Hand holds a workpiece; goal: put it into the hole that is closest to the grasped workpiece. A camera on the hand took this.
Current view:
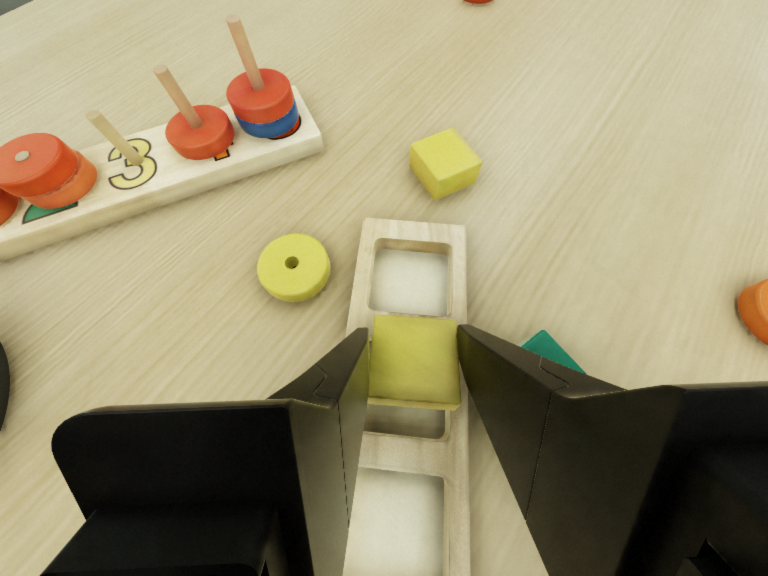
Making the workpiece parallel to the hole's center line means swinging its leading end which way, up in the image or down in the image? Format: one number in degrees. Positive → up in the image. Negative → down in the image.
11

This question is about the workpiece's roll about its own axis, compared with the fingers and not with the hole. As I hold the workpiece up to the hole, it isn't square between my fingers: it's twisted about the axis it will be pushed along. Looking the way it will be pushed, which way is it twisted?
Clockwise

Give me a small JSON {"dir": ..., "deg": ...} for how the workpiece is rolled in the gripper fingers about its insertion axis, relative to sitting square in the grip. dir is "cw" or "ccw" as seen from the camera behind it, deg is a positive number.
{"dir": "cw", "deg": 6}

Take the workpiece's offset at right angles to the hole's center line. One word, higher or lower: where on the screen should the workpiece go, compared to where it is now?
lower

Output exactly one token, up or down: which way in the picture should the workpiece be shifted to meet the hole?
down

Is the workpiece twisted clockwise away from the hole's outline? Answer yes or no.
No

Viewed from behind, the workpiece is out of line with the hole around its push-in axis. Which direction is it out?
Counterclockwise
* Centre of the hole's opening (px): x=402, y=384
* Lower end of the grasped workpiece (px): x=411, y=365
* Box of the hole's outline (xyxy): [348, 333, 451, 443]
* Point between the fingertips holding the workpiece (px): x=409, y=339
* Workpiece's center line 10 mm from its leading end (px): x=414, y=355
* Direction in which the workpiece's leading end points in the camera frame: [-0.01, 0.56, 0.83]

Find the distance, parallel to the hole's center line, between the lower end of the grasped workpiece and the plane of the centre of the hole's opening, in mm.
Can't tell exactly when looking along the axis: about 0 to 14 mm. A side view would settle it.
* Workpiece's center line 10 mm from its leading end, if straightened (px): x=413, y=360
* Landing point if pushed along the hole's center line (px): x=410, y=369
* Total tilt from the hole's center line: 11°
